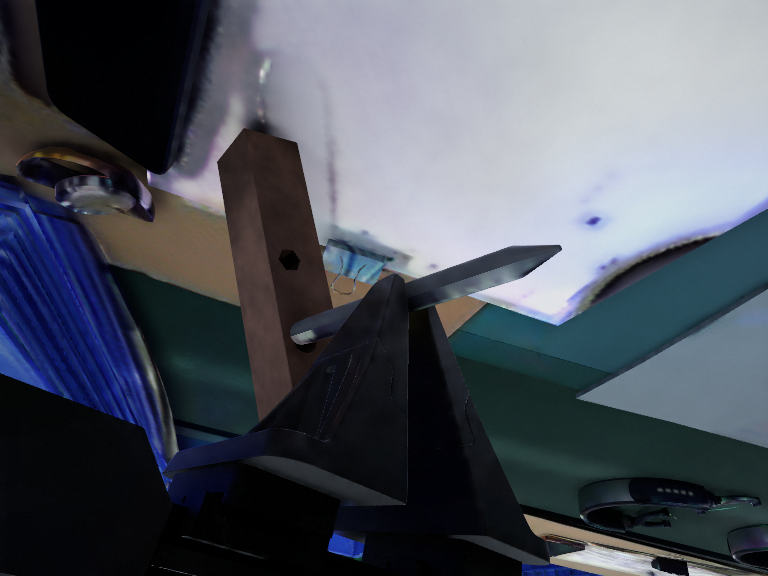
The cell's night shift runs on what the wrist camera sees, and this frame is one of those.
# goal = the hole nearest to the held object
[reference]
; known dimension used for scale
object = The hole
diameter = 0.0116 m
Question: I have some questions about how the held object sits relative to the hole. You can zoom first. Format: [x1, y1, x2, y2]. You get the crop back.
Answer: [250, 270, 360, 380]
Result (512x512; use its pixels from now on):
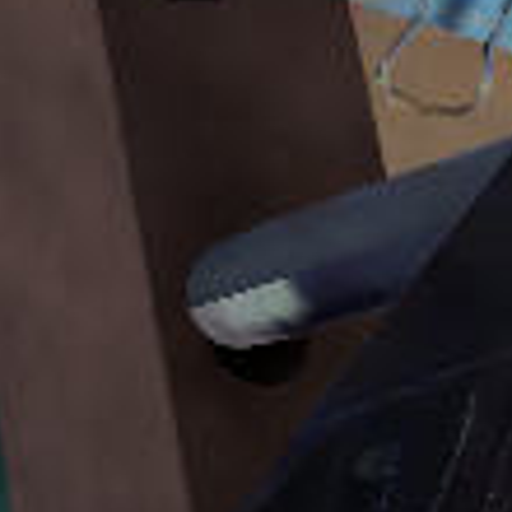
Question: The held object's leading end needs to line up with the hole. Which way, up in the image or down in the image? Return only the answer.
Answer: down
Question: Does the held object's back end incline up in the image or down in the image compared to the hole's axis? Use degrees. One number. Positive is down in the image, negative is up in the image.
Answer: +6
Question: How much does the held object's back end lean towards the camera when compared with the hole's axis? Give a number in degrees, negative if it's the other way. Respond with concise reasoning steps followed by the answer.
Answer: Leading end at (227, 297)
30 mm back along its center line: (414, 235)
If it were straight, that would be at (425, 188)
The difference has a component of 28.8 px towards the camera
At about 9.27 px/mm, that's 28.8 / 9.27 = 3.1 mm
Its back end leans asin(3.1 / 30) = 6° that way, so its leading end points away from the camera
So: +6
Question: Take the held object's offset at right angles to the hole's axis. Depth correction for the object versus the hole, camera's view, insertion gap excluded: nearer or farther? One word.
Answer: farther
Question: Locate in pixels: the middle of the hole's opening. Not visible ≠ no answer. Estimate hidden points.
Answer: (258, 325)
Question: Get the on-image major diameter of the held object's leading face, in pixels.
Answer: 105 px
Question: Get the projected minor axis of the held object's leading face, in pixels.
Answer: 91 px
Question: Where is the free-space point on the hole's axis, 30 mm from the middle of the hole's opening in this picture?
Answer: (457, 221)
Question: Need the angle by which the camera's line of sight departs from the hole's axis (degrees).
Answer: 37 degrees
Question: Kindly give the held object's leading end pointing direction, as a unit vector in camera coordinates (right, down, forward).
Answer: [-0.63, 0.24, 0.74]
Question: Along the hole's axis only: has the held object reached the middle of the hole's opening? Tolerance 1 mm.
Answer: yes
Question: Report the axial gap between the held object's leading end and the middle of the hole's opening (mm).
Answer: 0.7 mm
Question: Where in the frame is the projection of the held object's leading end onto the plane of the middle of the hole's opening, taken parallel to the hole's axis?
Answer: (223, 299)
